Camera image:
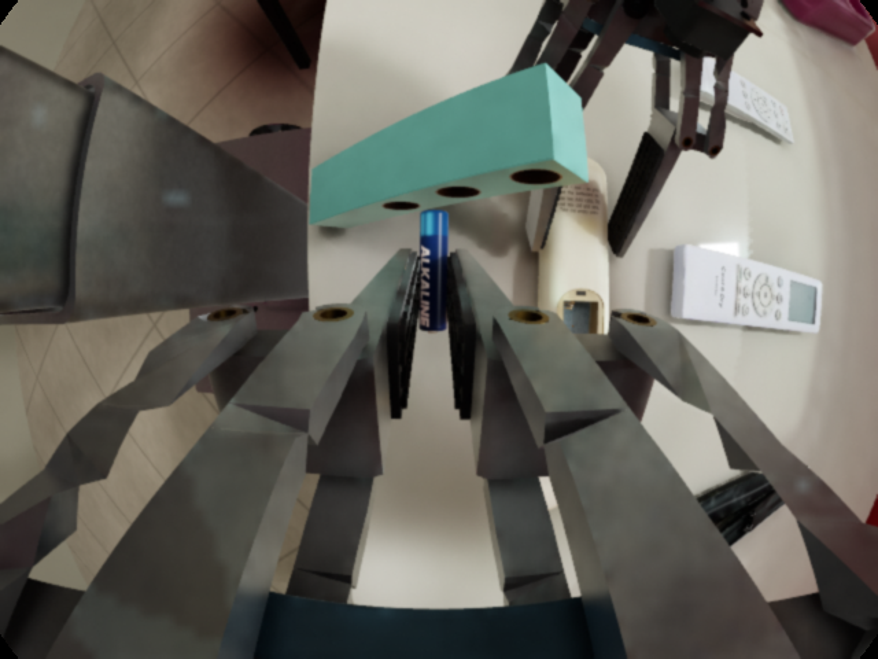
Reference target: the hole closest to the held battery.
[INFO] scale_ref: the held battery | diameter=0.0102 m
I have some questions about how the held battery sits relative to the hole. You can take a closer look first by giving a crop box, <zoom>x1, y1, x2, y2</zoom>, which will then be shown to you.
<zoom>310, 150, 510, 350</zoom>
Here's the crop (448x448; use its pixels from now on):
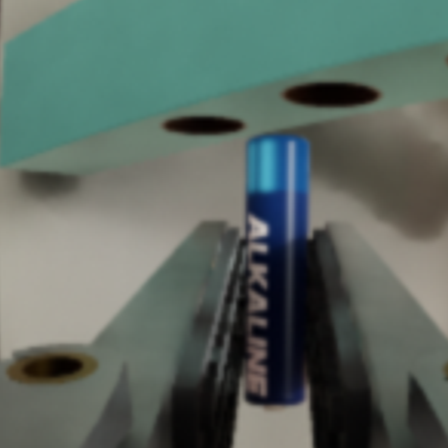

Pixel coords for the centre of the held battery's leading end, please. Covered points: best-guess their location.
(278, 139)

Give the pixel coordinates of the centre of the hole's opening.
(331, 95)

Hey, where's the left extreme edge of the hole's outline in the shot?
(283, 95)

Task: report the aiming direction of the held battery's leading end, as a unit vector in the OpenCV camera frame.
[0.01, -0.99, -0.12]

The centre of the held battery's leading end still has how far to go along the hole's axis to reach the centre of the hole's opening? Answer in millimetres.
8.4 mm

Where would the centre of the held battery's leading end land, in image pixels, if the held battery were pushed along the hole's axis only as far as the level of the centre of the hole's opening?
(278, 90)

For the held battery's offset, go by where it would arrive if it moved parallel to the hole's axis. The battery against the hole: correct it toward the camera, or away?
away

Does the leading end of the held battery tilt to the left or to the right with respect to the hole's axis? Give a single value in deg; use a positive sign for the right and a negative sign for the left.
+0.5

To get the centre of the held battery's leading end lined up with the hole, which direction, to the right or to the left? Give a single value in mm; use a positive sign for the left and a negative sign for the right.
-8.8

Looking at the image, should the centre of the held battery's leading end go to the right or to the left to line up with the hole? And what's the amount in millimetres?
Right, 8.8 mm

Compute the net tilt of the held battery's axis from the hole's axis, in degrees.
1.0°
